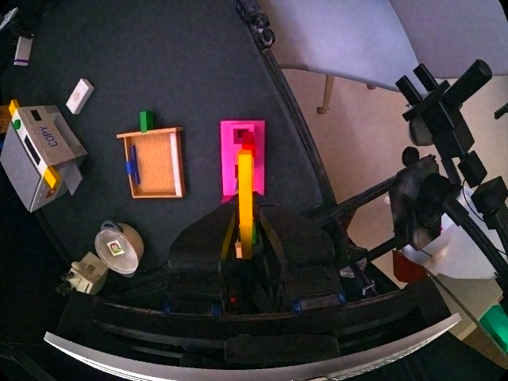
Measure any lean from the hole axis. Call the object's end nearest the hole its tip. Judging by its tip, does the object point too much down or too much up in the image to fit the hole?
up
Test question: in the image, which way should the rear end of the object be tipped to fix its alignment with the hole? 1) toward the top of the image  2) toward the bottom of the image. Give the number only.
1
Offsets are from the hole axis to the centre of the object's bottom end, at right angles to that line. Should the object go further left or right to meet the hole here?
left
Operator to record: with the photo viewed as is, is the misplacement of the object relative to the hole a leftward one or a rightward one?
Rightward
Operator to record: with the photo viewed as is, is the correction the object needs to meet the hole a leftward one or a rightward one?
Leftward
